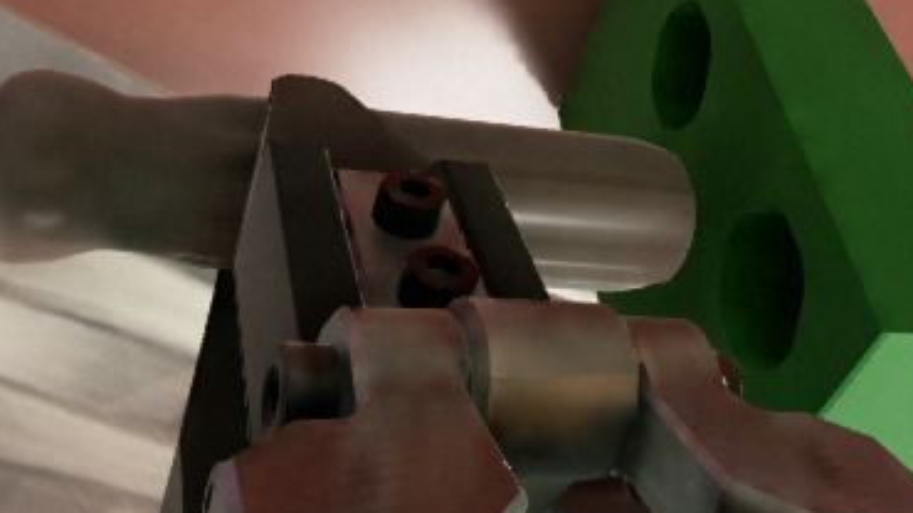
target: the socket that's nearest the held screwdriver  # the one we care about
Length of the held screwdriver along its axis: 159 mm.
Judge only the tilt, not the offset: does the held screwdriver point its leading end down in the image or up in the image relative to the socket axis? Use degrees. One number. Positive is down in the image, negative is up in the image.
0

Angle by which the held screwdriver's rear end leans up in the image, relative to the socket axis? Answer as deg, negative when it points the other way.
0
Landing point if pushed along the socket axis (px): [724, 222]
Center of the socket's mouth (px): [758, 287]
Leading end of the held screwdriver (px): [674, 218]

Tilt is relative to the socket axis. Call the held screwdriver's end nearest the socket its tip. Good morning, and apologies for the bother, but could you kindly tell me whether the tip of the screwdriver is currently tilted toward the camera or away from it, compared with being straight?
Away

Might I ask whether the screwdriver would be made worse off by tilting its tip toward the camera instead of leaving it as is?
No

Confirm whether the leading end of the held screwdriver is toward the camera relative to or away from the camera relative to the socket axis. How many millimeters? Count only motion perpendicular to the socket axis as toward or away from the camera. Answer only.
10 mm away

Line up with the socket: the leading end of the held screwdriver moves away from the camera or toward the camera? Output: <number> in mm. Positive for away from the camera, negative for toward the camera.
-10
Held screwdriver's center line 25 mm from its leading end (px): [507, 204]
